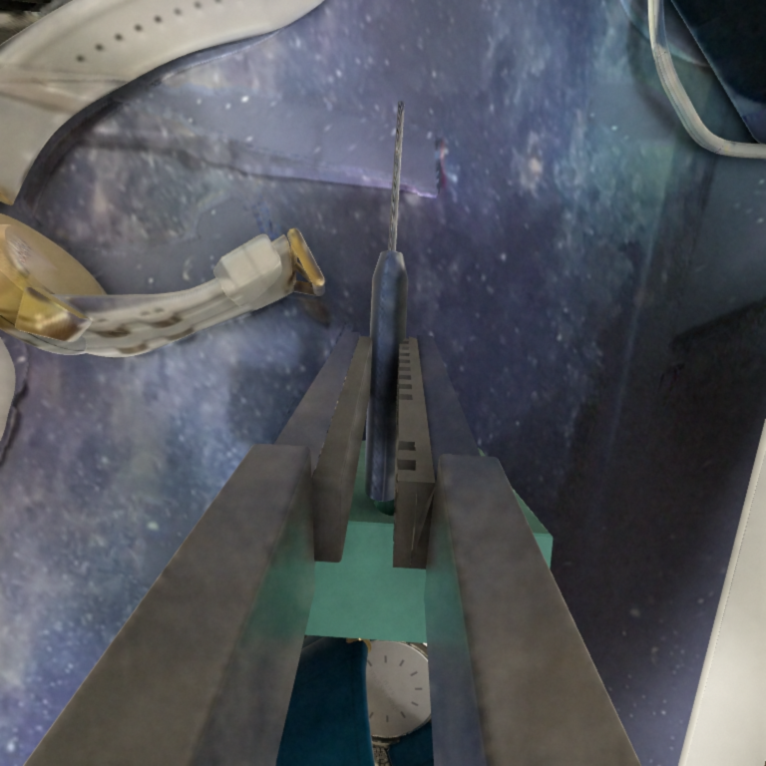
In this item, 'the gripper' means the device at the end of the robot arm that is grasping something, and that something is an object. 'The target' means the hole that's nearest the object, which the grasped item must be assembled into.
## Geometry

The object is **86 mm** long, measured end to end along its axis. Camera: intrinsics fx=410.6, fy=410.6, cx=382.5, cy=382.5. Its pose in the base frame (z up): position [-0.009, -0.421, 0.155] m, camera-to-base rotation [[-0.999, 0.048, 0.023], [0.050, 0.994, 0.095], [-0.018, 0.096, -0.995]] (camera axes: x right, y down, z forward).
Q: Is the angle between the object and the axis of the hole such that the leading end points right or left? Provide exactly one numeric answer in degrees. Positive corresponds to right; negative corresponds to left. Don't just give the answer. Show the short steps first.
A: Leading end at [382, 493]
50 mm back along its center line: [391, 273]
If it were straight, that would be at [394, 273]
The difference has a component of 3.1 px left
At about 4.56 px/mm, that's 3.1 / 4.56 = 0.7 mm
Its back end leans asin(0.7 / 50) = 1° that way, so its leading end points right
Answer: 1
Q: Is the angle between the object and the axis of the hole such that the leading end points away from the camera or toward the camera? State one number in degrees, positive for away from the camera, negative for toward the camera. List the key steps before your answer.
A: If it were straight, the object would be seen about 69° from end-on
It's seen about 69° from end-on
Its back end leans 69 - 69 = 0°
Answer: 0
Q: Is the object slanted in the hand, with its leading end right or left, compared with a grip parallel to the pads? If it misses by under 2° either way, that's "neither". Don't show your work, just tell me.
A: neither
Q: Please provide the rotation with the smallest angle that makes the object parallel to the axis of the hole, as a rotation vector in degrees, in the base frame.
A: [1, 0, -1]
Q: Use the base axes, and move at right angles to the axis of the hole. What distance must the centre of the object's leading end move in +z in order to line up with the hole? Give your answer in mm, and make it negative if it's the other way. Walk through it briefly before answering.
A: Move right ≈ 2.8 mm, along [-0.99, 0.11, 0.02]
Move away from the camera ≈ -0.1 mm, along [-0.02, 0.00, -1.00]
z: 2.8 × 0.02 + -0.1 × -1.0 = 0.2 mm
Answer: 0.2
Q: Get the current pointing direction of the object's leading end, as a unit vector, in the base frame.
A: [0.09, 1.00, -0.01]
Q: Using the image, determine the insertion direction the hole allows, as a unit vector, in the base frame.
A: [0.11, 0.99, 0.00]
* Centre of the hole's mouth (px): [393, 504]
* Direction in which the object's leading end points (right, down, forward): [-0.04, 0.99, 0.11]
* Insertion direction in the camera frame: [-0.06, 0.99, 0.10]
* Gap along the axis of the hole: 2.4 mm
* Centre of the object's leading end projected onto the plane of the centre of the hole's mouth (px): [381, 503]
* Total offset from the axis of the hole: 2.8 mm
